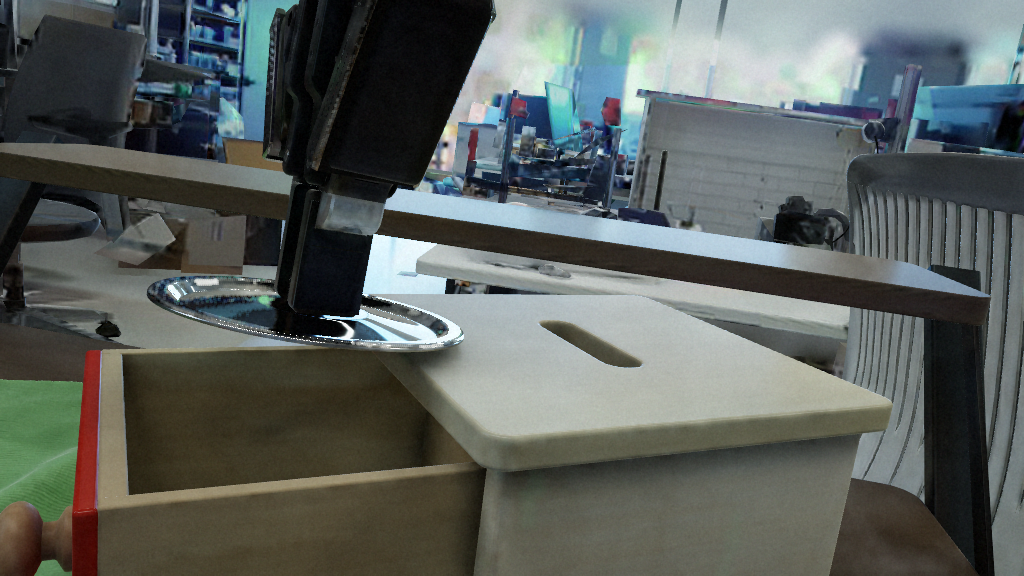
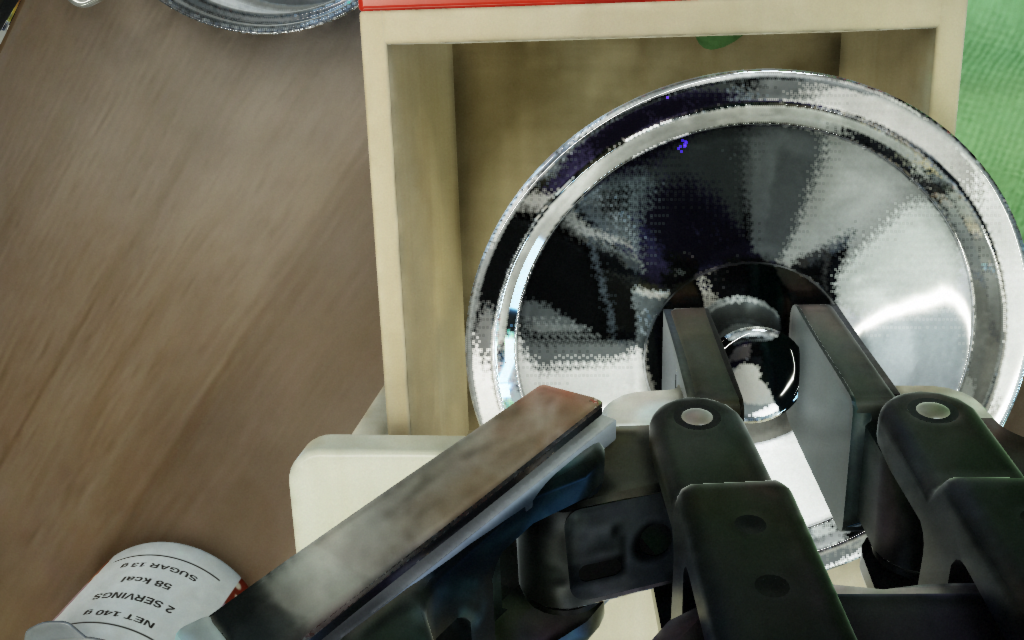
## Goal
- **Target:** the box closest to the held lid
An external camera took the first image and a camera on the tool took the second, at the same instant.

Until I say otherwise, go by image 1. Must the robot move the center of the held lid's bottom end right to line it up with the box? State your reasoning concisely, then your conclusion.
Leading end at (312, 318), box at (323, 401)
Gap along the axis ≈ 22.8 mm
Pushed straight in, it lands at (307, 384)
Its miss has a component of 18.2 px left
Scale that way ≈ 3.2 px/mm
Offset = 18.2 / 3.2 = 5.7 mm
Final answer: Yes
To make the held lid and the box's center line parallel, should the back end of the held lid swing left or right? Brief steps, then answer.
Leading end at (312, 318)
10 mm back along its center line: (317, 287)
If it were straight, that would be at (314, 288)
The difference has a component of 2.5 px right
At about 3.2 px/mm, that's 2.5 / 3.2 = 0.8 mm
Its back end leans asin(0.8 / 10) = 5° that way, so its leading end points left
Final answer: Left
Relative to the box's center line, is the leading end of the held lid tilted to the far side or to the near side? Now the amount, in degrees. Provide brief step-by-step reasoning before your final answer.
If it were straight, the held lid would be seen about 75° from end-on
It's seen about 79° from end-on
Its back end leans 79 - 75 = 4° to the far side, so its leading end points to the near side
Final answer: Near side, 4°
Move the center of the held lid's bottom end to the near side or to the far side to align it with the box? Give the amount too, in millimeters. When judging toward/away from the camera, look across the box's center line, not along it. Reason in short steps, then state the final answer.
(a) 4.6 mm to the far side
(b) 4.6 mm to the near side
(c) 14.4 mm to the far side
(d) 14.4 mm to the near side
Image 1: leading end at (312, 318), box at (323, 401)
Image 2: leading end at (740, 348), box at (650, 322)
Let g be the gap along the axis, d the offset away from image 1's camera, and s the offset to the right in image 1
s ≈ -5.7 mm
In image 1 it looks 26.4 mm out along the axis: 0.93 g + 0.36 d = 26.4
In image 2 it looks 15.4 mm across the axis (right is positive): 0.93 d - 0.36 s = 15.4
Solving: g = 22.8 mm, d = 14.4 mm
Final answer: d
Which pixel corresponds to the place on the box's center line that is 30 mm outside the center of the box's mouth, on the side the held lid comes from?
(331, 308)
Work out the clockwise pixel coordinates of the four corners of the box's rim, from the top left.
(121, 353), (433, 348), (559, 456), (127, 495)
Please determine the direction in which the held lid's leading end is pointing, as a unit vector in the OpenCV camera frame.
[-0.19, 0.98, 0.10]
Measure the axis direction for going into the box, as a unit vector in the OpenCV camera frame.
[-0.13, 0.97, 0.20]
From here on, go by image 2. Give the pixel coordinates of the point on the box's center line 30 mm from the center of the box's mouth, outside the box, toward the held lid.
(656, 371)
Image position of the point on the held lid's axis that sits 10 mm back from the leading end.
(751, 372)
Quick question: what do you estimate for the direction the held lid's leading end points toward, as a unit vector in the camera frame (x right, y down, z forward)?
[0.04, -0.37, 0.93]
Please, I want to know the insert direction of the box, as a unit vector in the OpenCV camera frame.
[0.10, -0.28, 0.95]
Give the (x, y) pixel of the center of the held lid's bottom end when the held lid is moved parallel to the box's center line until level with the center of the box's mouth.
(726, 313)
